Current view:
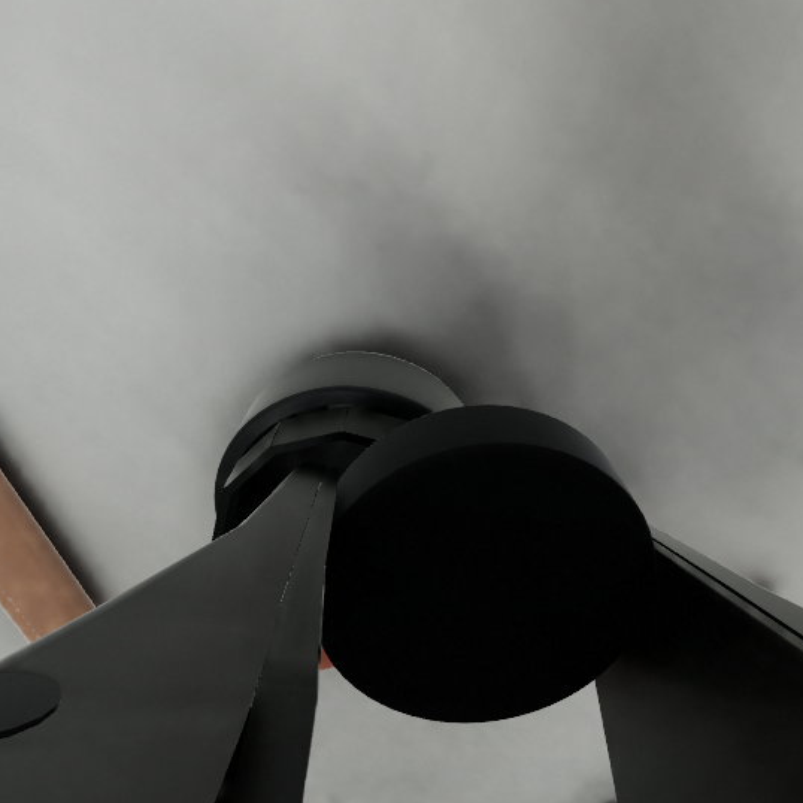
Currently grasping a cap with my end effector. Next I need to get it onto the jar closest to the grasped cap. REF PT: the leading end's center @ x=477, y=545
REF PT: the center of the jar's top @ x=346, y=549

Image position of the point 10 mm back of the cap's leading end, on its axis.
x=487, y=587
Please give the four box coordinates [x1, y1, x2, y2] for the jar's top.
[213, 433, 475, 646]
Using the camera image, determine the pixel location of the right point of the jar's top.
x=476, y=554
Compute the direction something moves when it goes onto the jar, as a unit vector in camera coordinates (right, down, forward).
[-0.07, -0.45, 0.89]
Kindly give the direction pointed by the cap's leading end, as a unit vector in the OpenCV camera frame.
[-0.14, -0.44, 0.89]
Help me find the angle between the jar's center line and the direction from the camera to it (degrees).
37
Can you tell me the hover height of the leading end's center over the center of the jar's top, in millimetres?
4.3
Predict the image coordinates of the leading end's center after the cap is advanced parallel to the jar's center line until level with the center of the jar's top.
x=476, y=529
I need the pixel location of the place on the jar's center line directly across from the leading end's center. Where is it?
x=343, y=566
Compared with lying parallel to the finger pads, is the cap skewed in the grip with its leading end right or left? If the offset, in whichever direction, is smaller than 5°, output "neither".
neither
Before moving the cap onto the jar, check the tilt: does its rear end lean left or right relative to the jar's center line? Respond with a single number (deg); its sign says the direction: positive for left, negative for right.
-4
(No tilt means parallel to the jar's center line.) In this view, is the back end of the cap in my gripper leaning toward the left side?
No
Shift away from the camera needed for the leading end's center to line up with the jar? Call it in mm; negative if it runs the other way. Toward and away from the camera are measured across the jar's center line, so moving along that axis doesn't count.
4.8
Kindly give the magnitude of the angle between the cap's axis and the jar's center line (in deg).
4
